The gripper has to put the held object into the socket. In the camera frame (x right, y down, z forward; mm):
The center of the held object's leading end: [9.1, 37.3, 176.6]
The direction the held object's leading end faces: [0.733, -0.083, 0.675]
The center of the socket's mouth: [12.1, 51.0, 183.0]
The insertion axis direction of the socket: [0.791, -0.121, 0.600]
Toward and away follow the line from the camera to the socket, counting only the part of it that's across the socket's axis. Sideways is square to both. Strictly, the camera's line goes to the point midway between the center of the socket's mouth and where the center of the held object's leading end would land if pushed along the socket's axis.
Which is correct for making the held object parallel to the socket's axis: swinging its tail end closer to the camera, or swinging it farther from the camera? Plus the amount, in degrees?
6 degrees farther

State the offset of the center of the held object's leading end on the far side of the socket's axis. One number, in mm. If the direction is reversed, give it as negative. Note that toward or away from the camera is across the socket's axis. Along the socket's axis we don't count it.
-8.6

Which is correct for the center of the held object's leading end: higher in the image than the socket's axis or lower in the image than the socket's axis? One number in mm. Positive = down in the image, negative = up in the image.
-11.9
